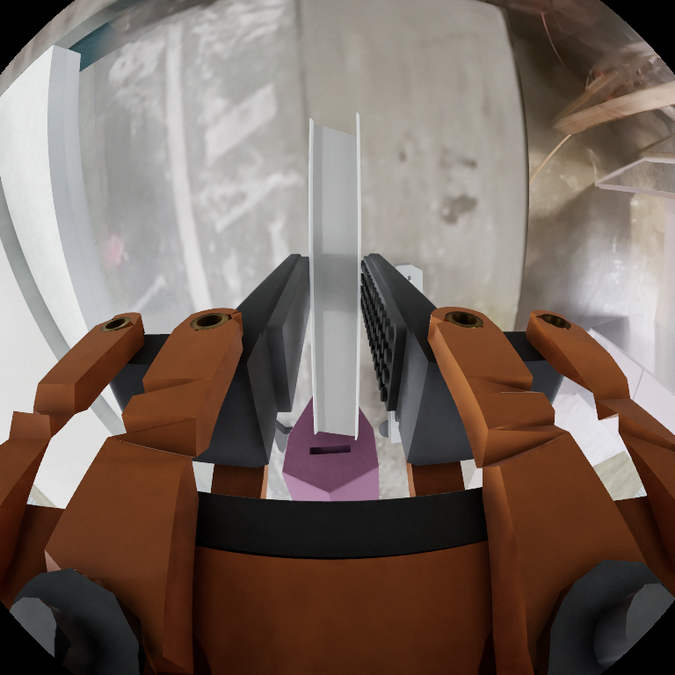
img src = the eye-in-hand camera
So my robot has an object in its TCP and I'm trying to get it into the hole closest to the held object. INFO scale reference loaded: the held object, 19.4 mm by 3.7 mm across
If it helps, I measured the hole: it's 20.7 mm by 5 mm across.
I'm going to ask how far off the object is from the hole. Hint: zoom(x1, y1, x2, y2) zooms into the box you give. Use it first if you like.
zoom(210, 270, 470, 530)
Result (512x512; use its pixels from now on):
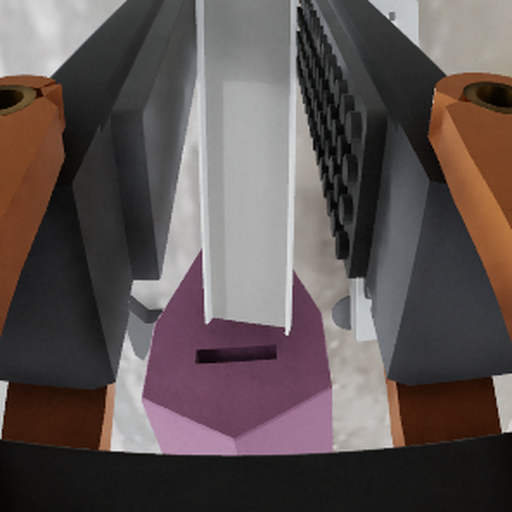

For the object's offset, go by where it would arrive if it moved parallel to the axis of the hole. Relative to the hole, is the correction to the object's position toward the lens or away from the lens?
Away from the lens

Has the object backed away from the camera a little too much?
No

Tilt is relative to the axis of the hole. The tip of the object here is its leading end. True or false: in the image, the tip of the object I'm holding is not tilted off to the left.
False

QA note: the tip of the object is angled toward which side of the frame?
Left

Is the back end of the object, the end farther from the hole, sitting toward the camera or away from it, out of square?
Away from it

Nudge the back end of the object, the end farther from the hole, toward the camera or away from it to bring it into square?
Toward the camera

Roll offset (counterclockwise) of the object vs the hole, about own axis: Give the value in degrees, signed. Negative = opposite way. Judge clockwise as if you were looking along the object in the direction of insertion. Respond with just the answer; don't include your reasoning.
-14

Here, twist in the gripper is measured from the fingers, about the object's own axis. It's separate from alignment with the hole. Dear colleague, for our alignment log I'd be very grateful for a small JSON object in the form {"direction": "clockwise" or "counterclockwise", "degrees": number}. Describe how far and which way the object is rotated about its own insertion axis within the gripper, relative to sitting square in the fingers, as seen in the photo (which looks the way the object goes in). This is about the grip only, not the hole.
{"direction": "clockwise", "degrees": 15}

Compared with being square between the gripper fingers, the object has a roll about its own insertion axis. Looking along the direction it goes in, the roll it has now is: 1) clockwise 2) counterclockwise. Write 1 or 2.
1

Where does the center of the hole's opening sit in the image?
(235, 354)

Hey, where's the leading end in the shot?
(248, 325)

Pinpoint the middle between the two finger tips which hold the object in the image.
(245, 25)

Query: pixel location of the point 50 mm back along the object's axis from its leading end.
(246, 112)

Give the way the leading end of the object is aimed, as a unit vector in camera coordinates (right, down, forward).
[0.00, 0.96, 0.26]

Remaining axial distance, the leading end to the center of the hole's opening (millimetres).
15.6 mm

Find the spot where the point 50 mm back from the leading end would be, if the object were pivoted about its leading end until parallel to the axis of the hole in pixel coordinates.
(219, 129)

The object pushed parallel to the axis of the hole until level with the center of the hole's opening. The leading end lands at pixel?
(254, 368)

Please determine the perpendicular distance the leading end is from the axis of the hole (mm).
7.1 mm
